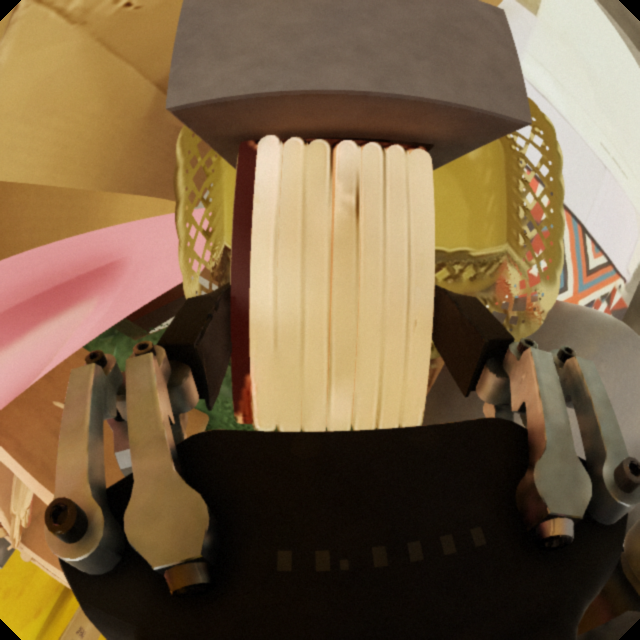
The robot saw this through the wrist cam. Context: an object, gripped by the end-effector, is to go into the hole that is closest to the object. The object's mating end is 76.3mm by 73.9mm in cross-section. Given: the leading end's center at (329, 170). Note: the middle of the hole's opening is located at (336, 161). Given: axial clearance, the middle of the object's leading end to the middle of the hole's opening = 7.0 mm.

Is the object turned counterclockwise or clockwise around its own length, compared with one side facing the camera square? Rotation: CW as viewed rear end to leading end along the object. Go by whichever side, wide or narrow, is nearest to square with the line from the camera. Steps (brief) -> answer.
Across its leading end, its midline runs from (250, 171) to (405, 176)
Square to the camera, that would run from (252, 173) to (406, 174)
So it's rolled about 4° clockwise
Answer: Clockwise
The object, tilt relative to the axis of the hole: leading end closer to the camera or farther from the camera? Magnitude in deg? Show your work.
If it were straight, the object would be seen about 77° from end-on
It's seen about 68° from end-on
Its rear end leans 77 - 68 = 9° closer to the camera, so its leading end points farther from the camera
Answer: 9 degrees farther
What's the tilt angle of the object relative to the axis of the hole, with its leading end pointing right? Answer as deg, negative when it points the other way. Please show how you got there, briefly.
Leading end at (329, 170)
50 mm back along its center line: (328, 272)
If it were straight, that would be at (331, 272)
The difference has a component of 2.4 px left
At about 2.11 px/mm, that's 2.4 / 2.11 = 1.1 mm
Its rear end leans asin(1.1 / 50) = 1° that way, so its leading end points right
Answer: 1
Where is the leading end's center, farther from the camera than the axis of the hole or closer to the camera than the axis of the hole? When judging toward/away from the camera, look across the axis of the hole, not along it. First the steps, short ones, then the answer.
Leading end at (329, 170), hole at (336, 161)
Gap along the axis ≈ 7.0 mm
Pushed straight in, it lands at (328, 157)
Its miss has a component of 3.9 px closer to the camera
Scale that way ≈ 0.51 px/mm
Offset = 3.9 / 0.51 = 7.6 mm
Answer: Closer
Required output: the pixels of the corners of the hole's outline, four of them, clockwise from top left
(243, 142), (437, 145), (391, 177), (269, 178)
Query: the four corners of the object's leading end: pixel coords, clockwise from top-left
(234, 136), (433, 145), (386, 196), (261, 193)
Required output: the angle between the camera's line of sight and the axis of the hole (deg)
75
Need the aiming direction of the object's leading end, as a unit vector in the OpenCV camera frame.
[0.01, -0.99, -0.11]
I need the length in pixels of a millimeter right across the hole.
2.0
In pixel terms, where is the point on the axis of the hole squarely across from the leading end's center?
(336, 174)
